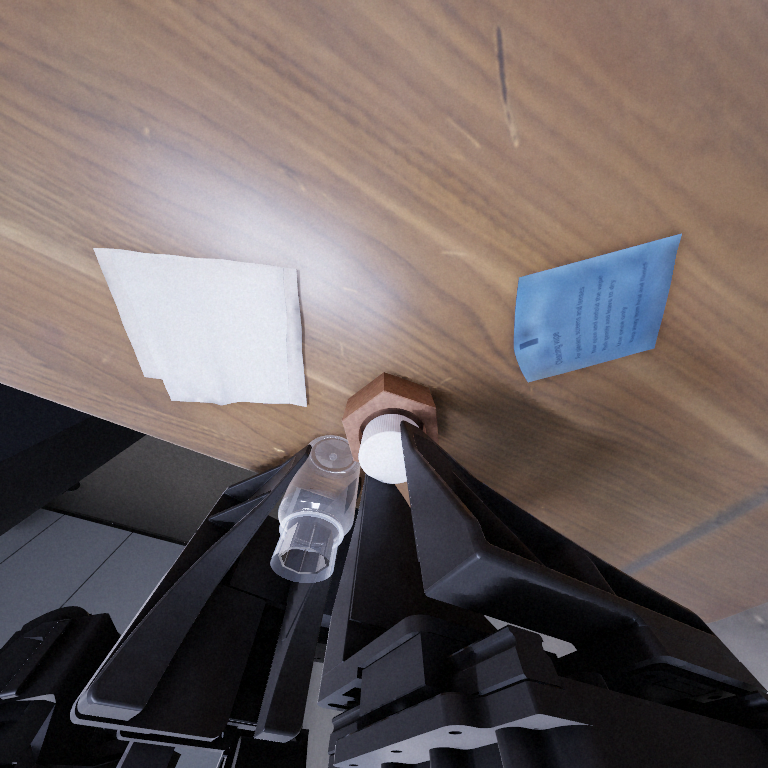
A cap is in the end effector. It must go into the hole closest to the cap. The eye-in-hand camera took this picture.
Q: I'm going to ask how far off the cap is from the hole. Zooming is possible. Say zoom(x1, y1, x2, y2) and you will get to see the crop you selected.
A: zoom(320, 380, 440, 500)
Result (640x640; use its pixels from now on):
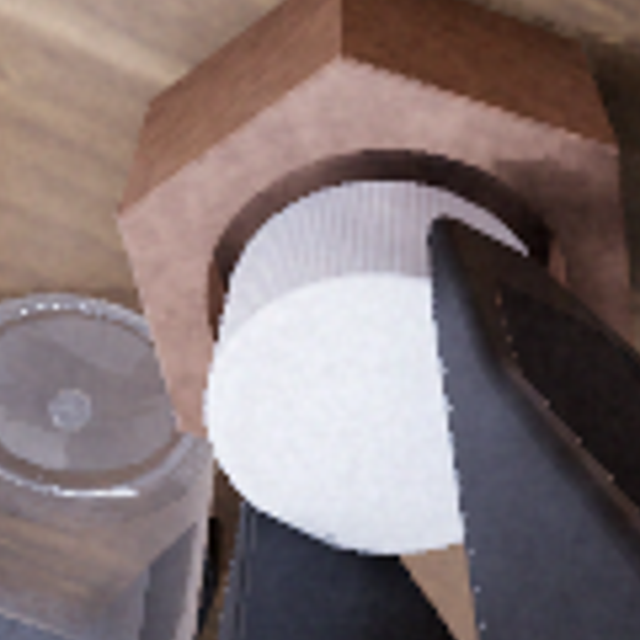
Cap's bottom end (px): (386, 316)
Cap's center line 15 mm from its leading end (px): (382, 405)
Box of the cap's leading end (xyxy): [228, 180, 546, 438]
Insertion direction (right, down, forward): [0.00, -0.44, 0.90]
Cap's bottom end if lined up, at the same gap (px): (386, 316)
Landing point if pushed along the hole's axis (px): (386, 301)
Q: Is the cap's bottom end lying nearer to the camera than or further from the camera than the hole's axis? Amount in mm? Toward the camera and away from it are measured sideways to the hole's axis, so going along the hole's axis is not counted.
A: 0.0 mm
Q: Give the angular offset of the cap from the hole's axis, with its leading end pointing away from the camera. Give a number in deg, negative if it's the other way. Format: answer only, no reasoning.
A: 2
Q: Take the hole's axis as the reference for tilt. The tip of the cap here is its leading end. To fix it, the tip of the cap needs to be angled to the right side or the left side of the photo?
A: It needs to be angled to the left side.
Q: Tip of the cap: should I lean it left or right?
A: Left.
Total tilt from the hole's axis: 4°
